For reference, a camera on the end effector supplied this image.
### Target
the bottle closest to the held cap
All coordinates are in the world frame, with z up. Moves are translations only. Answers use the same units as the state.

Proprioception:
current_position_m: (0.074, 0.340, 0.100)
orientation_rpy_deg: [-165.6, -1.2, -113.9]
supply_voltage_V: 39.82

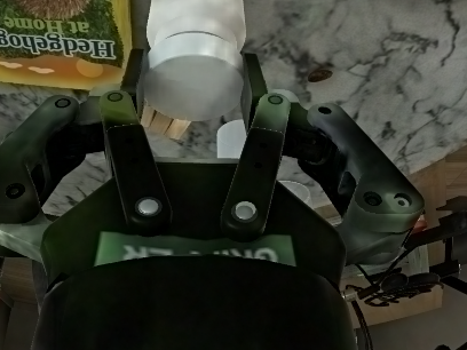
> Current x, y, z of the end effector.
(0.074, 0.340, 0.100)

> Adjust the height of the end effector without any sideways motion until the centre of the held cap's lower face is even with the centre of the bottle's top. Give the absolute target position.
(0.074, 0.340, 0.093)
